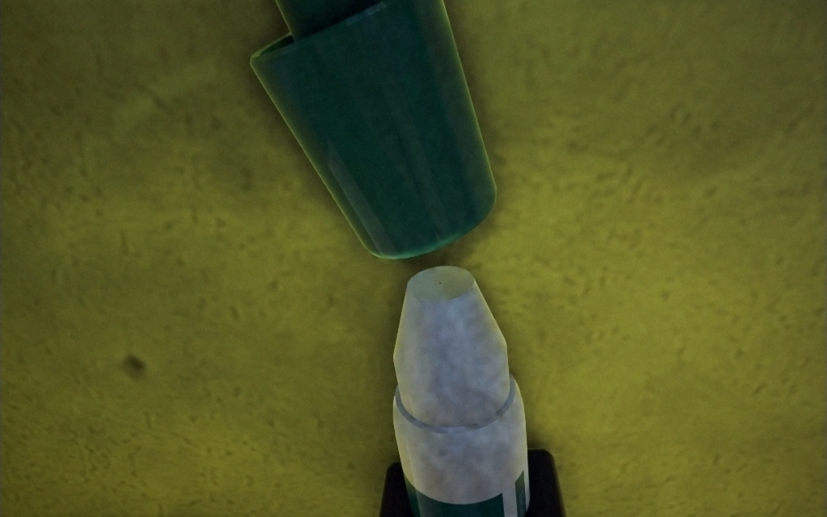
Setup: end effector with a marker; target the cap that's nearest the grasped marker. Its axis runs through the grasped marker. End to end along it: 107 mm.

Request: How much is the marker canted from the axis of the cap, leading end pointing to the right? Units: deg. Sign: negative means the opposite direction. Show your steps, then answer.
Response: Leading end at (440, 283)
30 mm back along its center line: (464, 460)
If it were straight, that would be at (517, 447)
The difference has a component of 53.2 px to the left
At about 6.99 px/mm, that's 53.2 / 6.99 = 7.6 mm
Its back end leans asin(7.6 / 30) = 15° that way, so its leading end points to the right
So: +15
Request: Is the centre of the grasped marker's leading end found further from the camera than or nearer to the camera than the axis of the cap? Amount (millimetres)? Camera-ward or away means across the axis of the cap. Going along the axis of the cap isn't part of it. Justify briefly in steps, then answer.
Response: Leading end at (440, 283), cap at (429, 217)
Gap along the axis ≈ 8.2 mm
Pushed straight in, it lands at (413, 225)
Its miss has a component of 0.6 px nearer to the camera
Scale that way ≈ 3.69 px/mm
Offset = 0.6 / 3.69 = 0.2 mm
So: Nearer, 0.2 mm
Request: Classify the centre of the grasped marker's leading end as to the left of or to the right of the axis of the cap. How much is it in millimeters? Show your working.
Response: Leading end at (440, 283), cap at (429, 217)
Gap along the axis ≈ 8.2 mm
Pushed straight in, it lands at (413, 225)
Its miss has a component of 18.3 px to the left
Scale that way ≈ 8.94 px/mm
Offset = 18.3 / 8.94 = 2.0 mm
So: Left, 2.0 mm
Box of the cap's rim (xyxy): [370, 183, 492, 256]
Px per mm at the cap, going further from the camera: 3.7
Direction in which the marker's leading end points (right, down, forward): [-0.14, -0.87, -0.48]
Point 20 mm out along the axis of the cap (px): (488, 347)
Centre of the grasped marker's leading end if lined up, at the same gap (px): (455, 275)
